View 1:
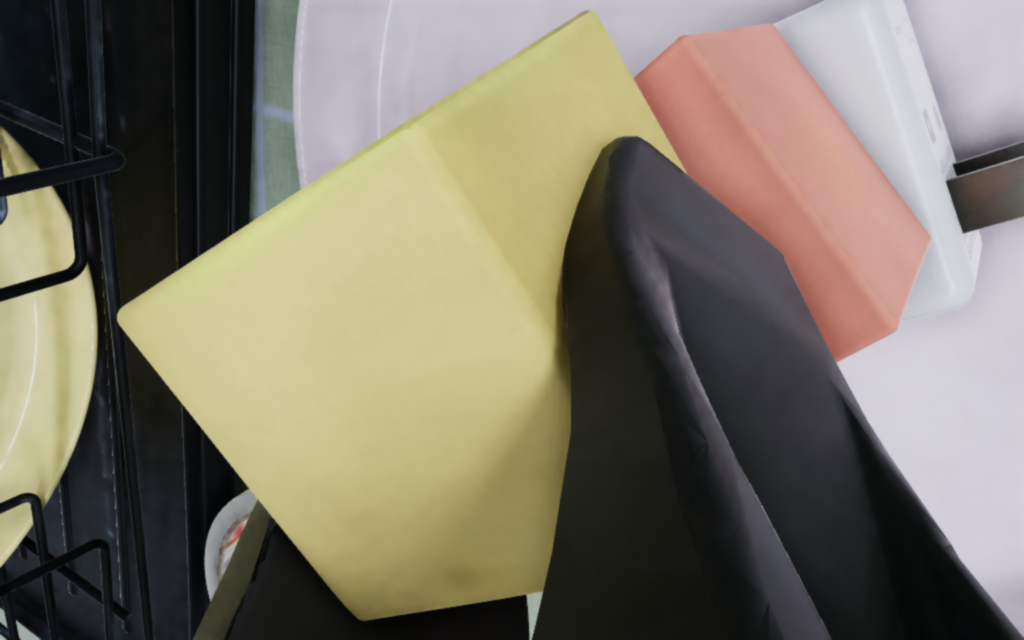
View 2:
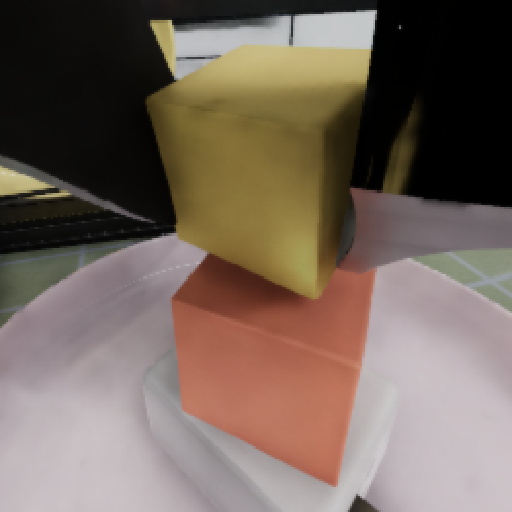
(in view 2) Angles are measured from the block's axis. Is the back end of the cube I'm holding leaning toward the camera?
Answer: Yes.
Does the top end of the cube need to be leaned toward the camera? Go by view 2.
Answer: No
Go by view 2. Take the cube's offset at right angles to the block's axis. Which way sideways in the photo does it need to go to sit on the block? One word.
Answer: right
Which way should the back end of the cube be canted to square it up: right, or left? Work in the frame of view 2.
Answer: It should be canted right.
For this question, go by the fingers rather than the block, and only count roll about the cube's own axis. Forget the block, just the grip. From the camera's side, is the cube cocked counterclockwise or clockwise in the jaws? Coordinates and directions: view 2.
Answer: clockwise
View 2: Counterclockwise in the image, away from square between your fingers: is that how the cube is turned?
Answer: No
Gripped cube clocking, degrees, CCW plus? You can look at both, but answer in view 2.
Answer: -11°
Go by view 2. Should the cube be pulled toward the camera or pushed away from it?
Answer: pulled
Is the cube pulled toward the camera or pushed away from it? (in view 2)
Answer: pushed
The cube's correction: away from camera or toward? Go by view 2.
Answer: Toward the camera.
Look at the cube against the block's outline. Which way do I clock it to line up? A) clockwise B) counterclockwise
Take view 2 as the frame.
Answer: B
